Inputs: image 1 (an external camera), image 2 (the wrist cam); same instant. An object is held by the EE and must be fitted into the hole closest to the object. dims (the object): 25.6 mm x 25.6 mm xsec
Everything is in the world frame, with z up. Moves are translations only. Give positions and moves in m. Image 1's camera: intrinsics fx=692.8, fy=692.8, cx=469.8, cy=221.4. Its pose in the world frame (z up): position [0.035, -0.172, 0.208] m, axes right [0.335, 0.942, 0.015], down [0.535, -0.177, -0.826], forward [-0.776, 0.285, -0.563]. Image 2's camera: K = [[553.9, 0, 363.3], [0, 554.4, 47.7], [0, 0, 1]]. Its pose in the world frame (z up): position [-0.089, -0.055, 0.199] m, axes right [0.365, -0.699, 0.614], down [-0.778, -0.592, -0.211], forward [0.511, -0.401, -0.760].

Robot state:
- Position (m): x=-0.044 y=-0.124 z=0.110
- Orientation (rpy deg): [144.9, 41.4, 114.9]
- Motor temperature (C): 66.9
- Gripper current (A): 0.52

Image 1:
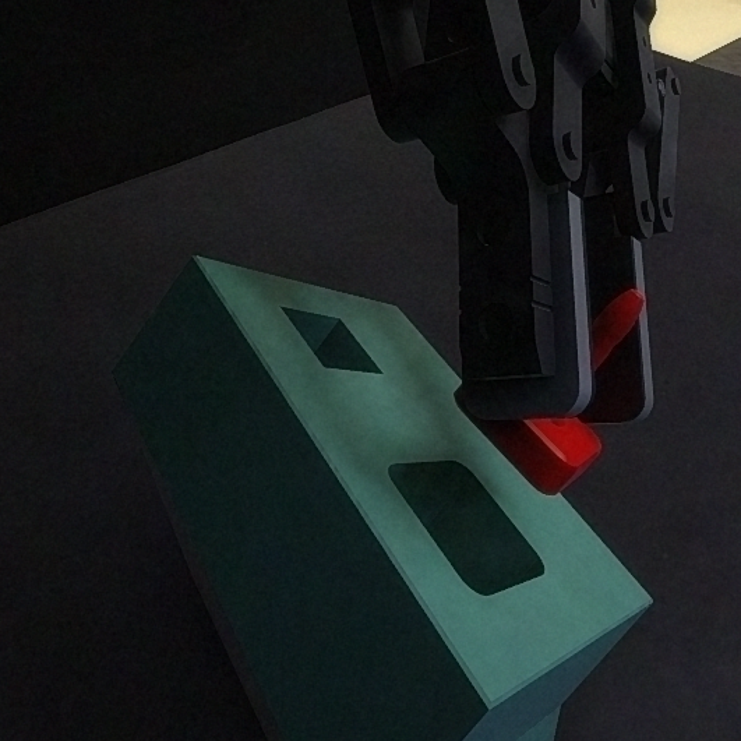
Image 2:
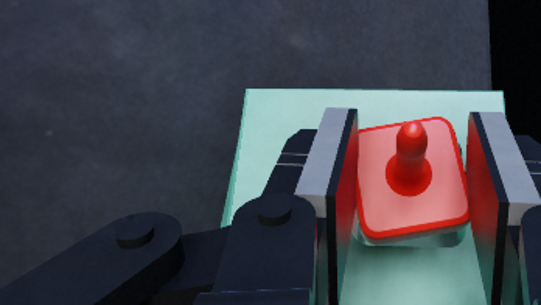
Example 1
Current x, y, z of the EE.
x=-0.044 y=-0.124 z=0.110
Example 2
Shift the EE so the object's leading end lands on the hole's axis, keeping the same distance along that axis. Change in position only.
x=0.003 y=0.001 z=0.000
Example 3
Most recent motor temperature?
66.9 C
